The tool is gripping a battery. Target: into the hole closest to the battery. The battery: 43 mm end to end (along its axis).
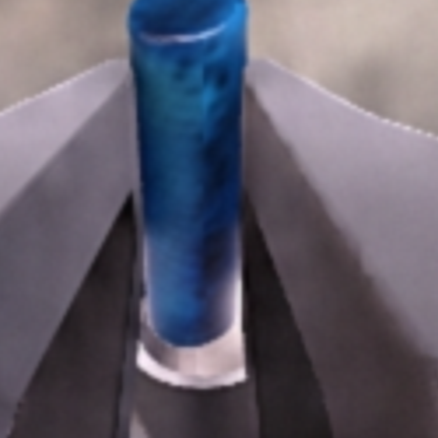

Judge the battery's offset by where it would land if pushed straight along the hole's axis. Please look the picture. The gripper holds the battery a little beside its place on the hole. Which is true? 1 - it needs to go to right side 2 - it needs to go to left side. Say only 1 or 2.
1

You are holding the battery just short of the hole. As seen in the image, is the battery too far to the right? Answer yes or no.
No

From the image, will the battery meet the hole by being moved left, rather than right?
No

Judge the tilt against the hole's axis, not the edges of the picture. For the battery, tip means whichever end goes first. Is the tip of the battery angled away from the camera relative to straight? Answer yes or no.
yes

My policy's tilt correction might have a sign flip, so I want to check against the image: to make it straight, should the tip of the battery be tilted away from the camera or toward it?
The tip should be tilted toward the camera.
